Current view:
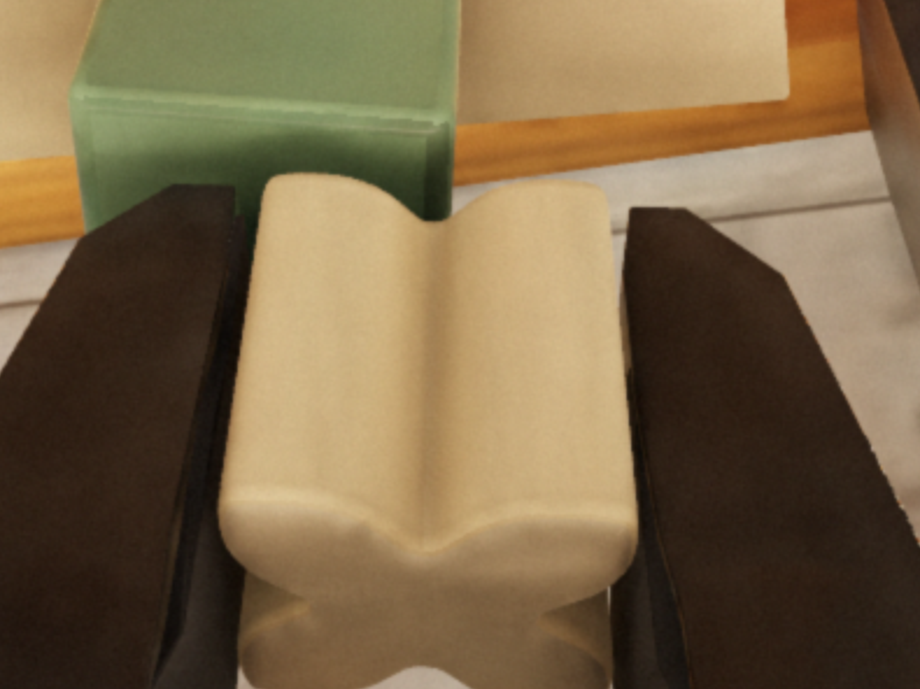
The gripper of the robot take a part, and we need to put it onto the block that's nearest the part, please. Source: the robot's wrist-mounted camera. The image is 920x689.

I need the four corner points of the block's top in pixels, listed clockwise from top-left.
[63, 99], [455, 125], [440, 389], [98, 361]
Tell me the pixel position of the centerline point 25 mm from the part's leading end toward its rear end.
[423, 615]
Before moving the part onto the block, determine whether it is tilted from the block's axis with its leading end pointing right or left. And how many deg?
Left, 1°
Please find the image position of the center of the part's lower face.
[432, 278]
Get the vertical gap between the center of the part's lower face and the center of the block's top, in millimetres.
3.0 mm
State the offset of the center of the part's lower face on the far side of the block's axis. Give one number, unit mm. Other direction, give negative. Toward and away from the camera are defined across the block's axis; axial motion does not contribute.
-2.8
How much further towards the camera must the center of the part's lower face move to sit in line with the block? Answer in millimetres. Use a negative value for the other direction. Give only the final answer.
-2.8
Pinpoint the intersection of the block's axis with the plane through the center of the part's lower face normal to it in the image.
[257, 282]
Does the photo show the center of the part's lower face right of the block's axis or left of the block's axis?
Right
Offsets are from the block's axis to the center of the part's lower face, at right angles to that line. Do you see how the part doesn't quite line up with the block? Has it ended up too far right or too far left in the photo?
It's ended up too far right.
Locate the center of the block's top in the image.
[262, 252]
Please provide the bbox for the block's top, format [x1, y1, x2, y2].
[63, 99, 455, 389]
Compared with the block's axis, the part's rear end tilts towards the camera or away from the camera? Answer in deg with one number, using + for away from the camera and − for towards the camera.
5
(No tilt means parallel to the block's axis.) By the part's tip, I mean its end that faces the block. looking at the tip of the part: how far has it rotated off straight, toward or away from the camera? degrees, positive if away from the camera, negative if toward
-5°
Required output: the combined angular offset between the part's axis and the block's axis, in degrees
5°
